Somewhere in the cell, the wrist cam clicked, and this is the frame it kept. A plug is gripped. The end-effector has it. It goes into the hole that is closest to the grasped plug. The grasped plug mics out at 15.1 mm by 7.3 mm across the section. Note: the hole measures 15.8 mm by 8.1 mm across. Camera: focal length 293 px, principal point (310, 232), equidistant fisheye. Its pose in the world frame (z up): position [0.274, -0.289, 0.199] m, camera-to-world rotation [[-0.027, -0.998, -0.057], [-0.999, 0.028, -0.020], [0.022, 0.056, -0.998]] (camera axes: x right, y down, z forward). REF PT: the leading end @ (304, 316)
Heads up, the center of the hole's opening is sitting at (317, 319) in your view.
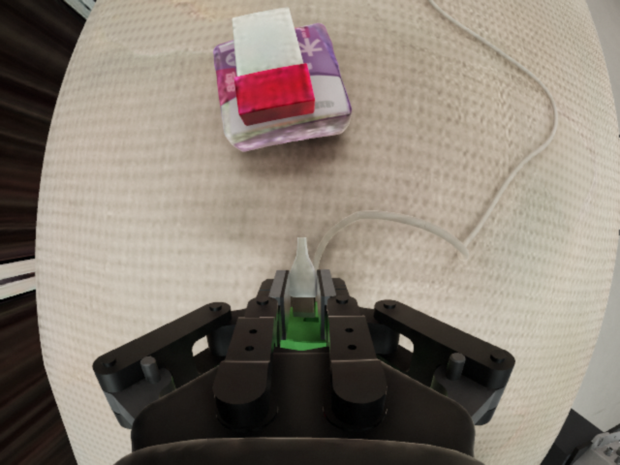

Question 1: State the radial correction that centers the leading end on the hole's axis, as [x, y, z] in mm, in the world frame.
[0.0, -7.3, -0.1]

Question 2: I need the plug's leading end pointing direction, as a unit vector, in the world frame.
[-1.00, 0.00, 0.03]

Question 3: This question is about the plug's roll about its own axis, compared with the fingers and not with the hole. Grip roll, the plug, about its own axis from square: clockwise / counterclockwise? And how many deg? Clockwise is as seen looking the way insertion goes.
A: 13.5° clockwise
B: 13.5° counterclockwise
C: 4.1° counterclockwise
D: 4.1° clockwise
A

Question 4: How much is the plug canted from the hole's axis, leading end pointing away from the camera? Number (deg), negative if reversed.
-1.7

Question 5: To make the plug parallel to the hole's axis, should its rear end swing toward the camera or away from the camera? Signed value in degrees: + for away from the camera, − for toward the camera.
-1.7

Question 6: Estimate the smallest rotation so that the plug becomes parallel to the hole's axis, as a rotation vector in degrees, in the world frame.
[0, -2, 0]

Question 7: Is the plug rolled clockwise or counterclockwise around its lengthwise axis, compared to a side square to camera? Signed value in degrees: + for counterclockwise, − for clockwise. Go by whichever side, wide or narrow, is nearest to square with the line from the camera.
-14.5

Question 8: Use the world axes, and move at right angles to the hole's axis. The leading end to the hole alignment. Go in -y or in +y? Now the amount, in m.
-y, 0.0073 m

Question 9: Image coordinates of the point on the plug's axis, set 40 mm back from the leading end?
(302, 244)

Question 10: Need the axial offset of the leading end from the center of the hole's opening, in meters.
0.0021 m

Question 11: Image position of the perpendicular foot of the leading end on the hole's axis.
(317, 316)

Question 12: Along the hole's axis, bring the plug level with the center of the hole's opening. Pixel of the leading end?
(304, 320)

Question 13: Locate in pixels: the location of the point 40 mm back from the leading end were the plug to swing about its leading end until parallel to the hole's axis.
(302, 245)
